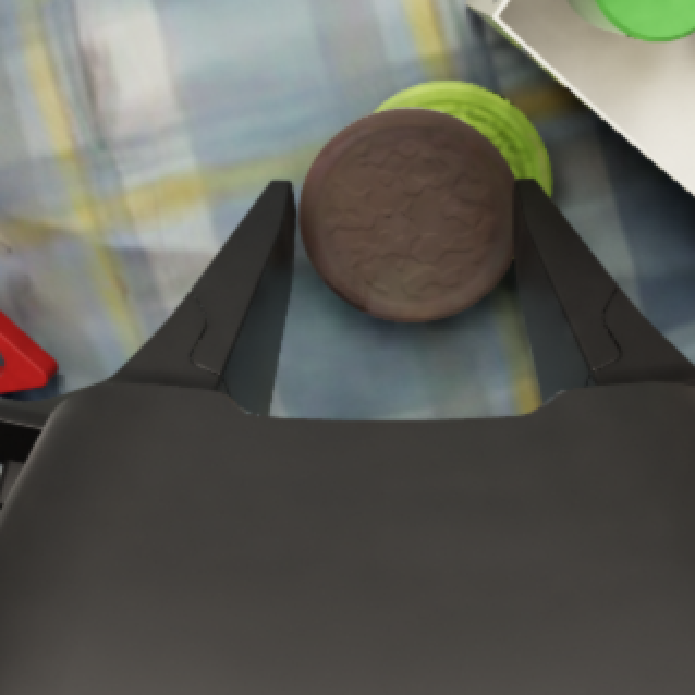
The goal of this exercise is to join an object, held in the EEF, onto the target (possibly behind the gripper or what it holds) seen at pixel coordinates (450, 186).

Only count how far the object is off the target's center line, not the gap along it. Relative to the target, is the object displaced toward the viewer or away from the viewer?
Away from the viewer
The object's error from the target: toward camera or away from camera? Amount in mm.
Away from camera, 3 mm.
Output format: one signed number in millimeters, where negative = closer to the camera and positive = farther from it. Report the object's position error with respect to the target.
3
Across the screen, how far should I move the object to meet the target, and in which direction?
9 mm to the right
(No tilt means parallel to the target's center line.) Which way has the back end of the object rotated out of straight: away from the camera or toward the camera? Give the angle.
Toward the camera, 8°
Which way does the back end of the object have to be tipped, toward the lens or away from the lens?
Away from the lens
